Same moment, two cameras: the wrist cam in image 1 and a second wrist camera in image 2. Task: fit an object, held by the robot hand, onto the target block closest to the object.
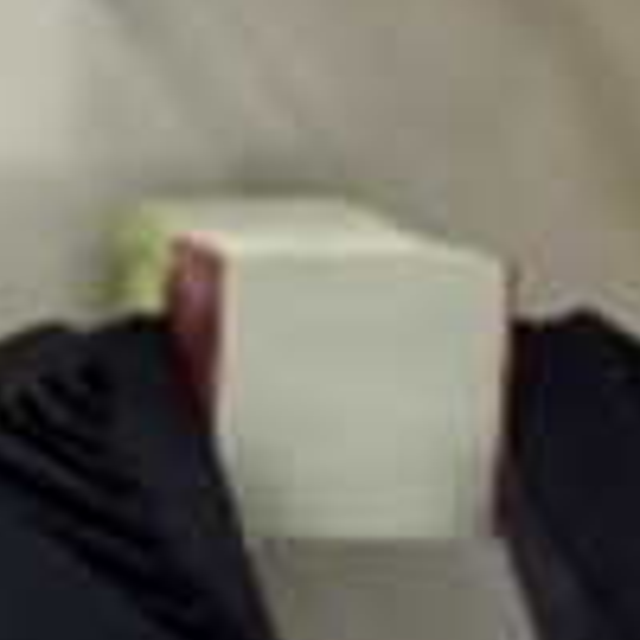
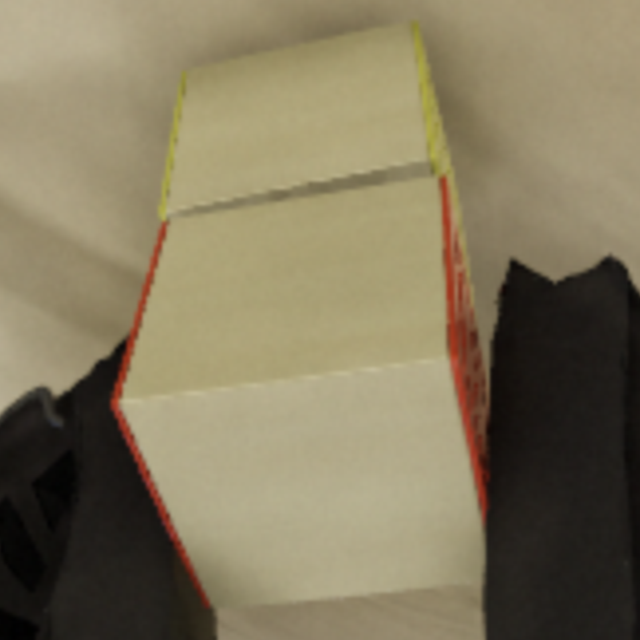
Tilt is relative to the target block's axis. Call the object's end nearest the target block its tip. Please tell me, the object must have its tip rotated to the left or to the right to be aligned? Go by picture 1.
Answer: To the left.

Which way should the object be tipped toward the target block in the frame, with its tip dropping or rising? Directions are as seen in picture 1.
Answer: rising
